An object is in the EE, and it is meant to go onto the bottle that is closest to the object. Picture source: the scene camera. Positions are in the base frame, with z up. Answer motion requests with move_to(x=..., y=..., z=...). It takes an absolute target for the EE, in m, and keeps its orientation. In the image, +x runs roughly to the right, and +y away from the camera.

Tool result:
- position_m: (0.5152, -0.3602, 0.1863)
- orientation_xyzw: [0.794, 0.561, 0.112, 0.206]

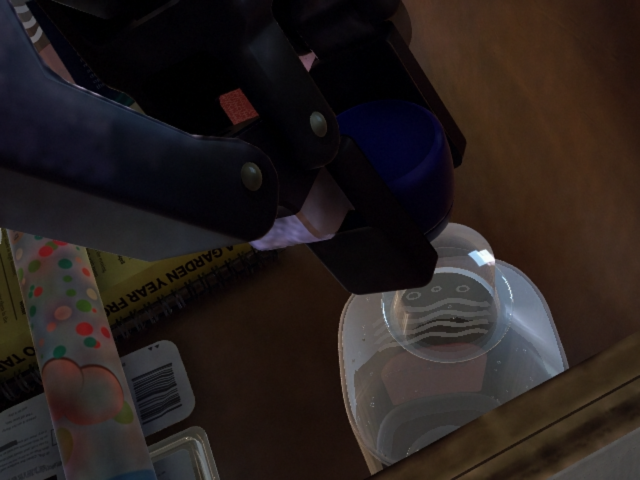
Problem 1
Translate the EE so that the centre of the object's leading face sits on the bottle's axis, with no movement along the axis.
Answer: move_to(x=0.5256, y=-0.3696, z=0.1863)
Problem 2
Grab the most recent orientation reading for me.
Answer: [0.794, 0.561, 0.112, 0.206]
